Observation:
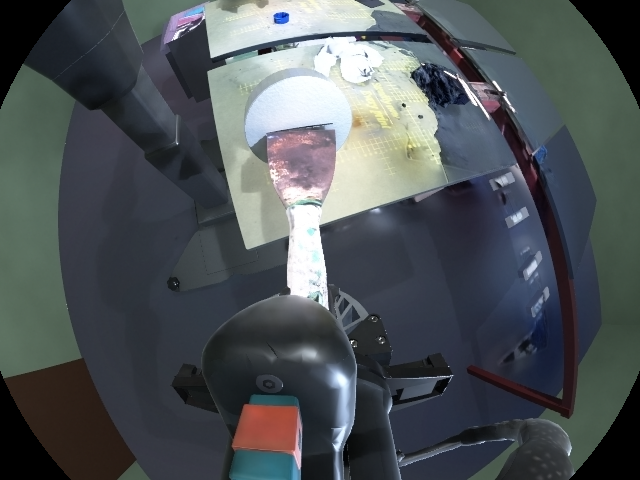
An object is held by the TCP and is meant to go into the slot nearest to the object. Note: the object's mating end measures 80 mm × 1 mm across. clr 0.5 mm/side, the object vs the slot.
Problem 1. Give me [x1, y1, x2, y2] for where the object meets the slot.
[220, 90, 450, 320]
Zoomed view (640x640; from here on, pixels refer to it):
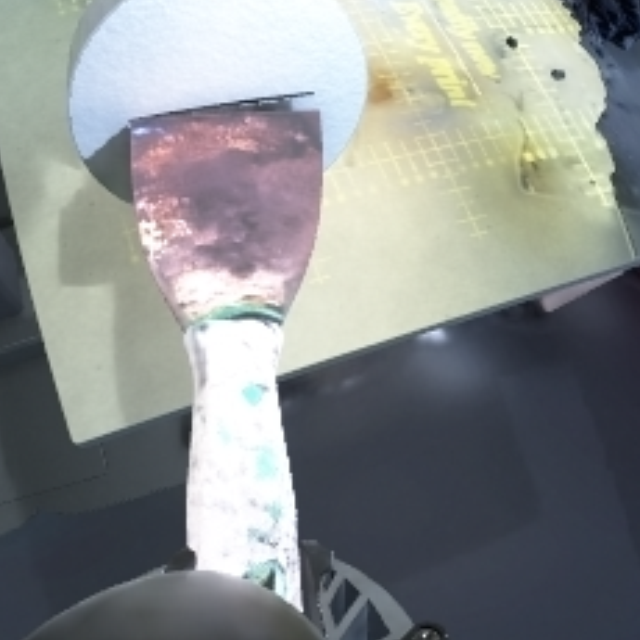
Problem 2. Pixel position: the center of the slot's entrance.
[222, 105]
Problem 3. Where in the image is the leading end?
[225, 113]
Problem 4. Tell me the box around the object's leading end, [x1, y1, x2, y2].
[131, 109, 319, 120]
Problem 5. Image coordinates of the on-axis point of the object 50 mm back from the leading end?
[228, 202]
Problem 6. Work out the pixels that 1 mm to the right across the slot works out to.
2.3
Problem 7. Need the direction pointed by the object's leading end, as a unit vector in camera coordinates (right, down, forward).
[-0.07, -0.93, 0.35]
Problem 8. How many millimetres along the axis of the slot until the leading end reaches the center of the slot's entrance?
7.0 mm
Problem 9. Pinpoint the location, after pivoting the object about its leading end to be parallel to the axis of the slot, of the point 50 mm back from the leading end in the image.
[249, 180]
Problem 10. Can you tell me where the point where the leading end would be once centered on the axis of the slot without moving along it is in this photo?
[225, 113]
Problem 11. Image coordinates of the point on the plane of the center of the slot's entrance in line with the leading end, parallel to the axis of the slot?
[222, 105]
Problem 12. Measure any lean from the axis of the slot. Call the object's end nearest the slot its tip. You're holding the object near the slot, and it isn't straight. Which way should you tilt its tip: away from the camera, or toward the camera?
away
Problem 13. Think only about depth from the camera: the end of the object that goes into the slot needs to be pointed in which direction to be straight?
Away from the camera
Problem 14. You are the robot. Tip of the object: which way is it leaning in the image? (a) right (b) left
a
